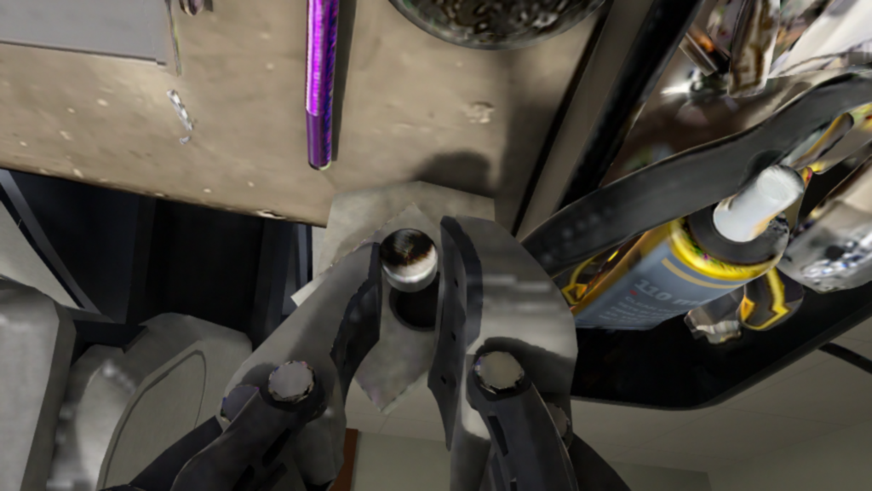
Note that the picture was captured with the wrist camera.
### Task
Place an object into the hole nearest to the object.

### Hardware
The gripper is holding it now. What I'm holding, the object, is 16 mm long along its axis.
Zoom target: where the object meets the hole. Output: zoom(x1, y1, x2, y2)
zoom(340, 200, 470, 330)
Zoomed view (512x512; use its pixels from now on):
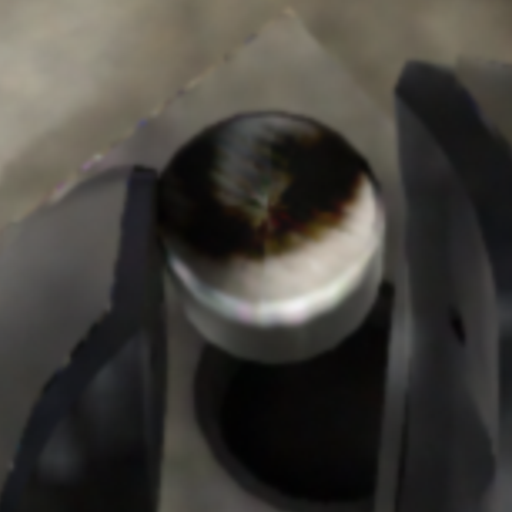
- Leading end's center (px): (276, 269)
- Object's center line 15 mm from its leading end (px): (271, 213)
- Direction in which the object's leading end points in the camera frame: [-0.03, 0.28, 0.96]
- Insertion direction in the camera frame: [0.01, 0.35, 0.94]
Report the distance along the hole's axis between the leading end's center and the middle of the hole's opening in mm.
Unclear when looking along the axis: probably 11 to 27 mm. A look from the side would help.
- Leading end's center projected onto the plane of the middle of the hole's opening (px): (288, 333)
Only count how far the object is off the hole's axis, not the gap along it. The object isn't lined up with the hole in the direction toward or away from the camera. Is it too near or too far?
Too far
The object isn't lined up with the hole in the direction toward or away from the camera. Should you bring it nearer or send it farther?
Nearer
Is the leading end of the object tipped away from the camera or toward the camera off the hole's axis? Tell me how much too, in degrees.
Away, 4 deg
